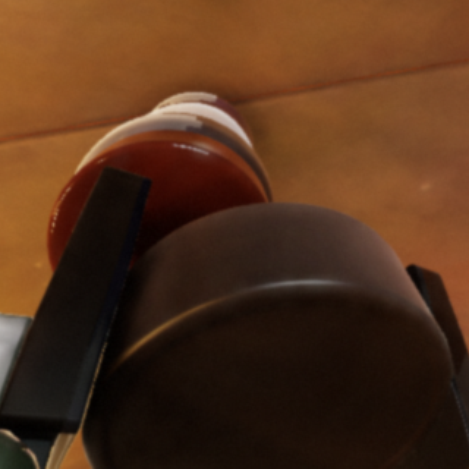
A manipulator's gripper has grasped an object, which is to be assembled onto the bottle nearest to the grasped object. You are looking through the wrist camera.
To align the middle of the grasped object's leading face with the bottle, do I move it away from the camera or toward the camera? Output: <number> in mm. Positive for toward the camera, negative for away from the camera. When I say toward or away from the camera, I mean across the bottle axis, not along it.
7.3
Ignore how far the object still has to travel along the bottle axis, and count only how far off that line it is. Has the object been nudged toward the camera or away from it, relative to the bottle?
Away from it
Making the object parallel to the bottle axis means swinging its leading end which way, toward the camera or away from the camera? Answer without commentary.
Away
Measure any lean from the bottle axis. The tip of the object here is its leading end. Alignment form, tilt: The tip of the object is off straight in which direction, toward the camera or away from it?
The tip is off straight by 12.2° toward the camera.
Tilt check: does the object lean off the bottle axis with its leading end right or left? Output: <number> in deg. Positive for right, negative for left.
-2.9
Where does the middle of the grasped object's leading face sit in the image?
(267, 326)
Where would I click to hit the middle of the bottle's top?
(166, 252)
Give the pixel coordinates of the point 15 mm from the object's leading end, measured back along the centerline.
(279, 403)
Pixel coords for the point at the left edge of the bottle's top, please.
(43, 248)
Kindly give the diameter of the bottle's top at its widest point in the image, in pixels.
231 px
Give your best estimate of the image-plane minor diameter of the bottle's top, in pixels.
203 px
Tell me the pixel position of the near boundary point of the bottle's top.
(167, 141)
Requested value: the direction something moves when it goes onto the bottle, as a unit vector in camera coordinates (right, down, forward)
[-0.19, -0.31, 0.93]
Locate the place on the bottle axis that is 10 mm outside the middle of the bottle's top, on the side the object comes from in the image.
(158, 276)
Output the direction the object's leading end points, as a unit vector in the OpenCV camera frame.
[-0.21, -0.50, 0.84]
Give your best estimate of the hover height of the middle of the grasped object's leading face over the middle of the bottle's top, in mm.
13.4 mm
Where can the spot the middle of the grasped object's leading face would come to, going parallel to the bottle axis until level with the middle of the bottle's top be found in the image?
(261, 288)
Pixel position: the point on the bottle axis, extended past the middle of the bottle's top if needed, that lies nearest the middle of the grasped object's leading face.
(155, 286)
